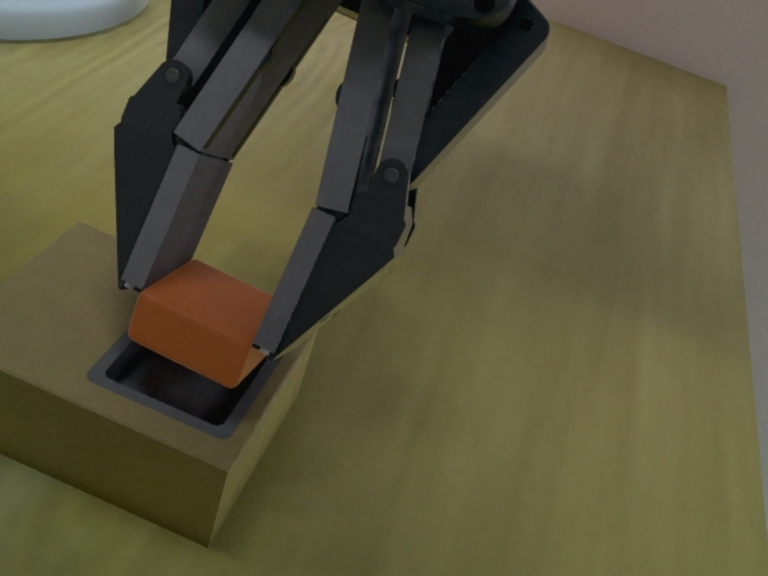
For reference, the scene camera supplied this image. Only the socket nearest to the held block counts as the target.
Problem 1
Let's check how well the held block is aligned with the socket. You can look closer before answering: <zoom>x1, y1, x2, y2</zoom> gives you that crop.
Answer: <zoom>50, 200, 380, 530</zoom>
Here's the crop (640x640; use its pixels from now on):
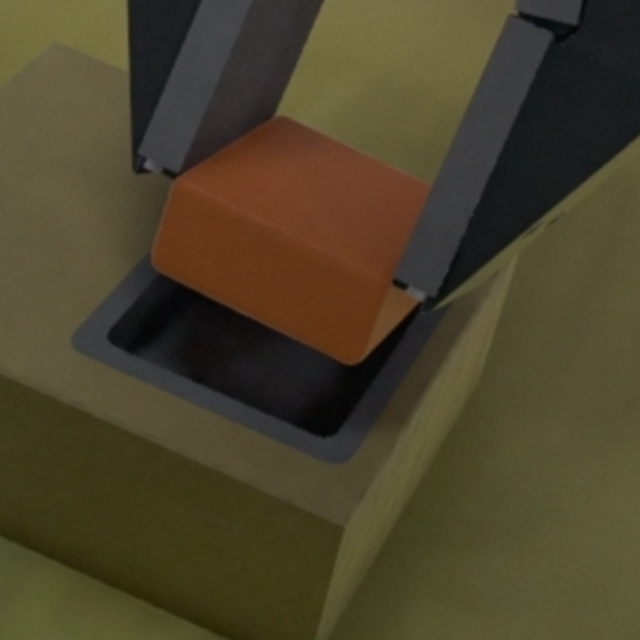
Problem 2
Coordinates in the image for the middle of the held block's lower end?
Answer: [298, 278]
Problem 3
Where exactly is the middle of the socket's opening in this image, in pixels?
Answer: [274, 315]
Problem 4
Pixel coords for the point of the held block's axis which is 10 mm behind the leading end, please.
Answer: [320, 216]
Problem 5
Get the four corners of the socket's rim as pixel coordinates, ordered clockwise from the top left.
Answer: [223, 202], [431, 292], [331, 442], [99, 340]
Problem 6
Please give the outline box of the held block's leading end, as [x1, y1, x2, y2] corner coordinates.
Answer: [142, 193, 439, 374]
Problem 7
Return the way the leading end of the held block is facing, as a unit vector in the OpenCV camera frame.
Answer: [-0.36, 0.85, 0.38]
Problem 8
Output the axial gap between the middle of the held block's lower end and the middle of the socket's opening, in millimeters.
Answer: 7.4
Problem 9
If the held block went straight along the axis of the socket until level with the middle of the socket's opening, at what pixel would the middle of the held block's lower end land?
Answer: [290, 316]
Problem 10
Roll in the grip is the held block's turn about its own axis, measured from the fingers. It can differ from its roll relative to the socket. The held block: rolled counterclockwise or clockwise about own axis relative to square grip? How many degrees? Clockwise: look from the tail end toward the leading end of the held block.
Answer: 0 degrees
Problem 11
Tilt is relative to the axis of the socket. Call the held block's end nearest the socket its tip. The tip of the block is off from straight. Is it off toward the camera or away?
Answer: toward
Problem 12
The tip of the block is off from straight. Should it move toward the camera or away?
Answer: away
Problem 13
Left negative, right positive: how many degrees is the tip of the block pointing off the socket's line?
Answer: -6°
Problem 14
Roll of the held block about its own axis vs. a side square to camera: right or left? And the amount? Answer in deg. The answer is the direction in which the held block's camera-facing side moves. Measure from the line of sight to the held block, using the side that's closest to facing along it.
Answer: 17 degrees left
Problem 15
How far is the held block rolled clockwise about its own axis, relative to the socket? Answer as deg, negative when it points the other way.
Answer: 2
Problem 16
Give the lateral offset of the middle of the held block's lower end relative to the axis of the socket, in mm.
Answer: 2.3
